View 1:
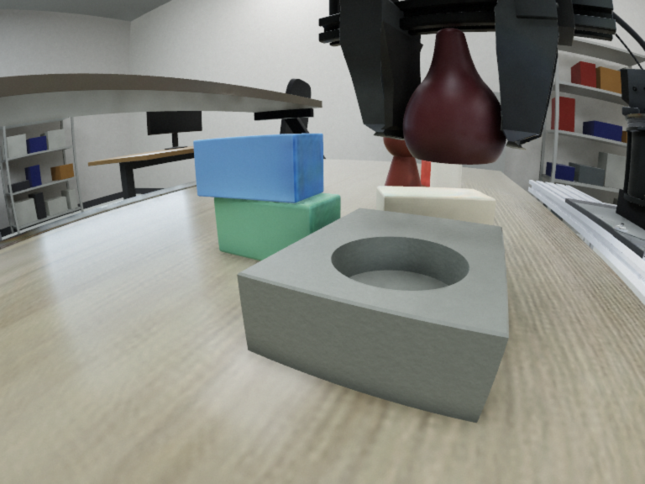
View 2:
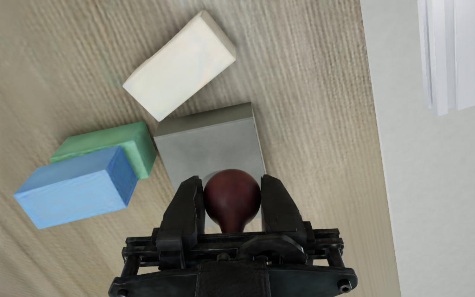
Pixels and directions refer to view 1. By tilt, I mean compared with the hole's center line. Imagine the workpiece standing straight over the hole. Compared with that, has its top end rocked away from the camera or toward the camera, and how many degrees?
Toward the camera, 6 degrees.

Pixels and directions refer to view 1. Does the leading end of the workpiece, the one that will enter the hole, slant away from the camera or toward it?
away

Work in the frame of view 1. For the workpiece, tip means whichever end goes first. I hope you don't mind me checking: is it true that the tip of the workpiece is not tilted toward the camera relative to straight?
Yes

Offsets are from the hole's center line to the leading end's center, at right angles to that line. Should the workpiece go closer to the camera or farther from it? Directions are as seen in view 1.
Closer

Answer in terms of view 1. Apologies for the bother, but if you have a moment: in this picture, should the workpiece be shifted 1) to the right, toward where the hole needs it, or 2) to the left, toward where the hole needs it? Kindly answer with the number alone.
2

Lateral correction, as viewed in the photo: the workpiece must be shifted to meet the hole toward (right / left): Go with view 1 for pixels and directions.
Left

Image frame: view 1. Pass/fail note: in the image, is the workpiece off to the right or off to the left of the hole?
Off to the right

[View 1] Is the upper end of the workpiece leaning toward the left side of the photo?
Yes

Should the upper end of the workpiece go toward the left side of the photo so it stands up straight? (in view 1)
No

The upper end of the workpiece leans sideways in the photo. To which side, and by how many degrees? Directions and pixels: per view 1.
Left, 2°
